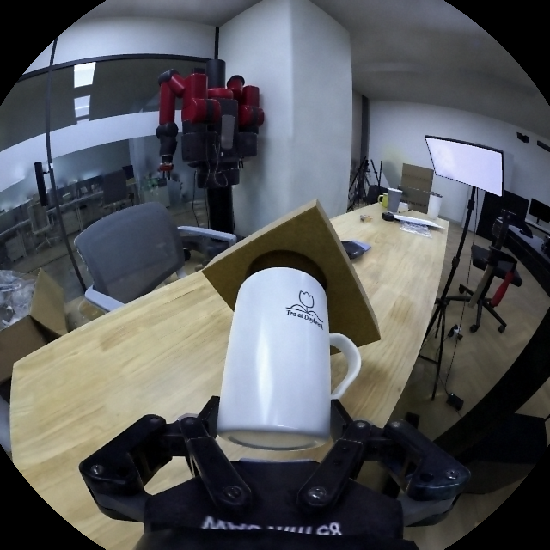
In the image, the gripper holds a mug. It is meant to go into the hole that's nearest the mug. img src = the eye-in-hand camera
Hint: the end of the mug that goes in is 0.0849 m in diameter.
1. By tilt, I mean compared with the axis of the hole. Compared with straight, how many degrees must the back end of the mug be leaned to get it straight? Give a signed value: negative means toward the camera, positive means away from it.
-3°

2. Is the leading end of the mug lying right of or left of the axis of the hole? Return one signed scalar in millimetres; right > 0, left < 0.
1.2

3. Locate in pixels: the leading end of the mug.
[281, 303]

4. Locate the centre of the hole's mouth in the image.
[285, 288]

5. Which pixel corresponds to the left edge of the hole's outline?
[244, 276]

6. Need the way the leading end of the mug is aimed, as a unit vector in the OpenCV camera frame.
[0.06, -0.58, 0.81]

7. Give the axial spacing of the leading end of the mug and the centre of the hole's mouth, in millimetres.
24.8 mm

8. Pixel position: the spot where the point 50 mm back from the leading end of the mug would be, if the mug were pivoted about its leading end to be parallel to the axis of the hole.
[270, 341]

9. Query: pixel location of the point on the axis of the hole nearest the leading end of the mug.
[280, 302]
